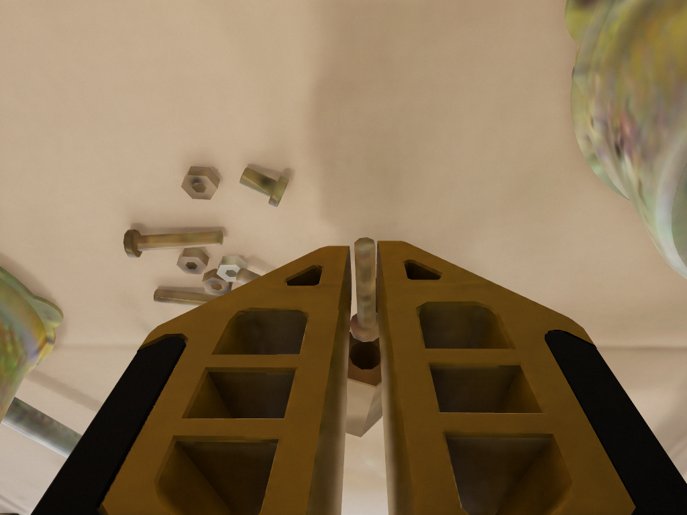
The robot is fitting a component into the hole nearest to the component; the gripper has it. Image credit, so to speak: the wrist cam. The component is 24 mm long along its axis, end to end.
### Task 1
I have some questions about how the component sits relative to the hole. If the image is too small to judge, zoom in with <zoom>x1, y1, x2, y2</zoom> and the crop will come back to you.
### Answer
<zoom>260, 240, 500, 480</zoom>
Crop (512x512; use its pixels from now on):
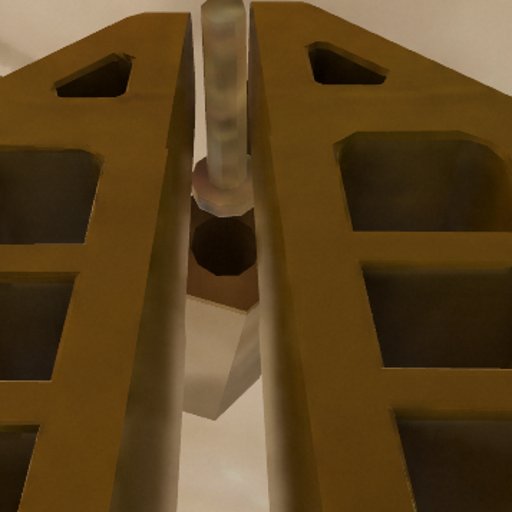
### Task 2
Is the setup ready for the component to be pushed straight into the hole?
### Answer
No. Tilt the component's back end 9° right and 4° closer to the camera, pivoting on its leading end. Shift the component 1 mm right and 5 mm farther from the camera. Then slide it straight in.
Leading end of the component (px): (227, 190)
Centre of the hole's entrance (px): (224, 245)
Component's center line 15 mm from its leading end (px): (225, 78)
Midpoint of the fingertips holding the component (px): (226, 57)
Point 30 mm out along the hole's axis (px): (267, 72)
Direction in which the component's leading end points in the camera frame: [0.04, 0.74, 0.67]
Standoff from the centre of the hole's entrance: 17 mm
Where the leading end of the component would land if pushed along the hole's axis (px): (206, 280)
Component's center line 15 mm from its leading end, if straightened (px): (249, 92)
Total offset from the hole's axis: 5 mm
